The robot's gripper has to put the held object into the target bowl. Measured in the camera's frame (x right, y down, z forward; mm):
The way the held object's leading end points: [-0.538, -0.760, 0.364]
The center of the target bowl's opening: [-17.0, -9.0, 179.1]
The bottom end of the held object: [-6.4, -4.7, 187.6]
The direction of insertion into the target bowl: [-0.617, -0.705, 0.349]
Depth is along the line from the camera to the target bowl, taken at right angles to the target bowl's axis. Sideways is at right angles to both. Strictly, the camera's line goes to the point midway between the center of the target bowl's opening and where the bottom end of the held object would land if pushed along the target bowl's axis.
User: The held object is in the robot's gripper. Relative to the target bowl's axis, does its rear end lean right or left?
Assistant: left
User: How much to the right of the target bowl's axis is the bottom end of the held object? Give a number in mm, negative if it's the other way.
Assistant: +5.4
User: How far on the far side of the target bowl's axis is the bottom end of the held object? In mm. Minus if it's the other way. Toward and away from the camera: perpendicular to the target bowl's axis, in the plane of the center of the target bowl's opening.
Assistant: +11.4
